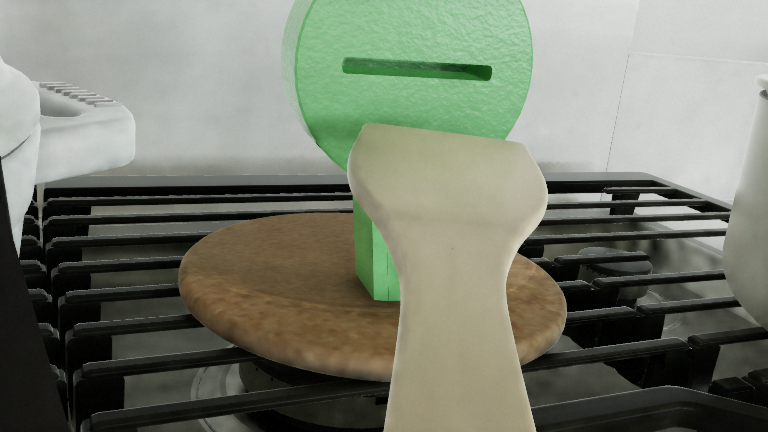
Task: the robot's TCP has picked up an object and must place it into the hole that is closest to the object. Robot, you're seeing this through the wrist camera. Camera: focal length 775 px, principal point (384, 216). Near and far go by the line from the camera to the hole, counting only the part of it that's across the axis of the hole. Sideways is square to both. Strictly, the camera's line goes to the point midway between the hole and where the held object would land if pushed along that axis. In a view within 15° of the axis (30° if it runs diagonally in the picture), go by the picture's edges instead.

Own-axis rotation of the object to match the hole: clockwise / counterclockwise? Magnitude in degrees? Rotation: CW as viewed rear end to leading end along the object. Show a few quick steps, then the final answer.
Across its leading end, its midline runs from (370, 125) to (517, 144)
Matched to the hole, that would run from (370, 126) to (518, 143)
So it's rolled about 1° clockwise
Final answer: Counterclockwise, 1°
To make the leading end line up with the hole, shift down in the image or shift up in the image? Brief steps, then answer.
Leading end at (444, 134), hole at (419, 69)
Gap along the axis ≈ 32.5 mm
Pushed straight in, it lands at (415, 117)
Its miss has a component of 45.1 px down in the image
Scale that way ≈ 2.52 px/mm
Offset = 45.1 / 2.52 = 17.9 mm
Final answer: Up
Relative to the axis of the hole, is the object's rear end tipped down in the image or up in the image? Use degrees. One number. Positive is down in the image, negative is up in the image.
11
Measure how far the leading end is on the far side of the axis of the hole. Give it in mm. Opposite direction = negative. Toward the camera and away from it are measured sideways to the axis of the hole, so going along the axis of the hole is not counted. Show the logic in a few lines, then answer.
Leading end at (444, 134), hole at (419, 69)
Gap along the axis ≈ 32.5 mm
Pushed straight in, it lands at (415, 117)
Its miss has a component of 17.9 px farther from the camera
Scale that way ≈ 2.31 px/mm
Offset = 17.9 / 2.31 = 7.7 mm
Final answer: 7.7
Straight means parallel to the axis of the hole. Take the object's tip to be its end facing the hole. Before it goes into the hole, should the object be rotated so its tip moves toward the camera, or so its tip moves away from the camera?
It should be rotated so its tip moves toward the camera.
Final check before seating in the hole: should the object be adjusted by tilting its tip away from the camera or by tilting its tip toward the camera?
It should be adjusted by tilting its tip 17° toward the camera.
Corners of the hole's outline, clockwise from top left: (342, 56), (493, 65), (490, 81), (341, 73)
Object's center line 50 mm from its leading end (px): (446, 175)
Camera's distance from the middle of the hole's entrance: 31.5 cm
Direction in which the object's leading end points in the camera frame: [0.06, -0.35, 0.94]
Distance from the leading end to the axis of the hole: 19.5 mm
